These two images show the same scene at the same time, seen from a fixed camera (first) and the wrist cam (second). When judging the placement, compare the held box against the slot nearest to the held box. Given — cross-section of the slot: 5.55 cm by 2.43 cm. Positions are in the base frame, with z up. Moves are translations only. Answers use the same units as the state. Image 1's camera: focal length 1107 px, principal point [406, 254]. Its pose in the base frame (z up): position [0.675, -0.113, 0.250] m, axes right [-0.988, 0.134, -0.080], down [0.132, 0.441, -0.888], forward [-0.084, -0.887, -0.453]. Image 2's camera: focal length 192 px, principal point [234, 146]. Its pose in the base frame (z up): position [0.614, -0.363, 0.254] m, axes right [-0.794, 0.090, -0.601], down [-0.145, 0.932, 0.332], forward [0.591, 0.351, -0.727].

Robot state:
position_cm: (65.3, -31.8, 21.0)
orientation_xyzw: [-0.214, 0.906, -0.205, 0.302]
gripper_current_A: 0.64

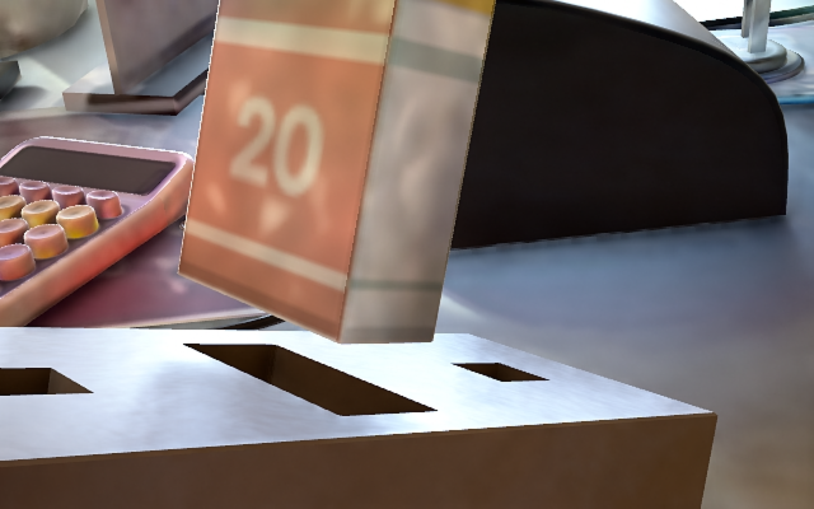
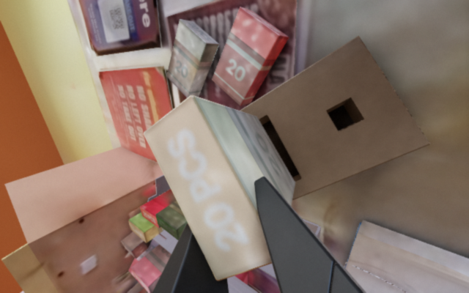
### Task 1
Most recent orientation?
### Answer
[-0.214, 0.906, -0.205, 0.302]
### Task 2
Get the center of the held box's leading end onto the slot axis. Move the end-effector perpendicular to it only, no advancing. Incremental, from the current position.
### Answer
(-0.3, -0.2, -0.2)
